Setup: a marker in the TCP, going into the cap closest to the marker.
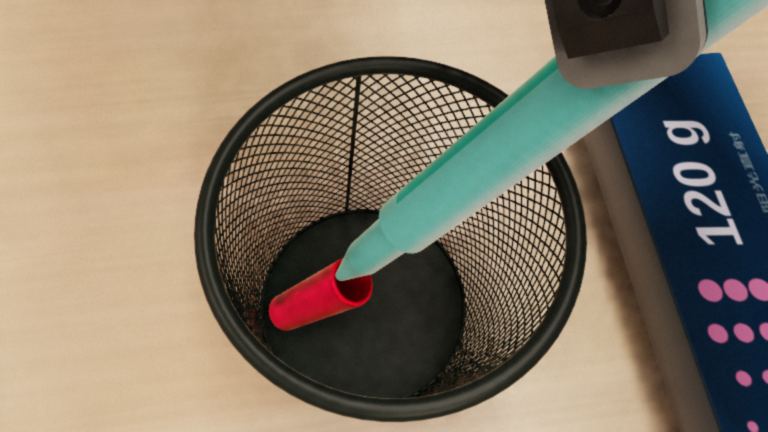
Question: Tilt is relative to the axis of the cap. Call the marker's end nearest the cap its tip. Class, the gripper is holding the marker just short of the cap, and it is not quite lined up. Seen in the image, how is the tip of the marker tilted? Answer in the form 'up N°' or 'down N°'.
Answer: down 8°
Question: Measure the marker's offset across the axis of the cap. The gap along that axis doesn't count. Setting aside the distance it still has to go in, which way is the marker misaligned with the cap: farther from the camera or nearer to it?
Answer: Nearer
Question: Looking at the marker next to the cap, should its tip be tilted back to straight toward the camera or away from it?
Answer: Its tip should be tilted back toward the camera.
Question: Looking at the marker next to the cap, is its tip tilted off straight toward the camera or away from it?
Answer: Its tip is tilted off away from the camera.
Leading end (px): (339, 276)
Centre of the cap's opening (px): (353, 281)
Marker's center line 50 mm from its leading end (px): (436, 200)
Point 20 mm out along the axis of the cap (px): (392, 263)
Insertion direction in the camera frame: [-0.63, 0.35, 0.70]
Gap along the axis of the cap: 3.5 mm
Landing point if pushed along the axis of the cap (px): (332, 279)
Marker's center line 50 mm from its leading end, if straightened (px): (453, 221)
